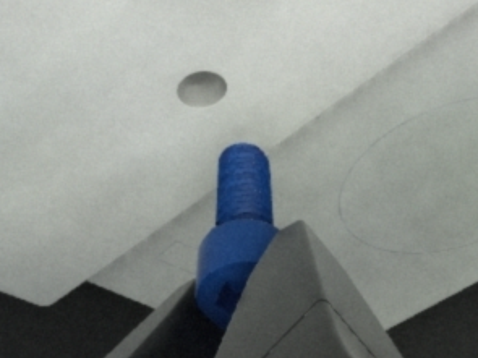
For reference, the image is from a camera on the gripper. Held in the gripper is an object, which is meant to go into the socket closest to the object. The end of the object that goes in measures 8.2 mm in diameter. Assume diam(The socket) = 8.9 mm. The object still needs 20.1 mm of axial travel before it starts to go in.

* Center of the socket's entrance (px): x=202, y=90
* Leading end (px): x=243, y=163
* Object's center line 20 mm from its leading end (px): x=246, y=252
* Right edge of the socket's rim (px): x=226, y=86
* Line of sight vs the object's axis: 37 degrees
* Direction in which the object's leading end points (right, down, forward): [0.01, -0.47, 0.88]
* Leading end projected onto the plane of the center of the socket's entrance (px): x=226, y=79

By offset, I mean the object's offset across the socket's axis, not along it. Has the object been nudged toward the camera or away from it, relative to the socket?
Toward it

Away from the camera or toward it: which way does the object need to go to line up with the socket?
away

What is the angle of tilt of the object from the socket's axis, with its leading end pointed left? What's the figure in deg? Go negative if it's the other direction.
-6

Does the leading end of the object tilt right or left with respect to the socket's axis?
Right

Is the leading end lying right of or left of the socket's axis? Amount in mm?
Right, 5 mm

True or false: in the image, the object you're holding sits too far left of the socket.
False

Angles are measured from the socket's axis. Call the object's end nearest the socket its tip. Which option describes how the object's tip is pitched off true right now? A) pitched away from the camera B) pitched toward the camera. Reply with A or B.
A

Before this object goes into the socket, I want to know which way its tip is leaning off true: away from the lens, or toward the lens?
Away from the lens
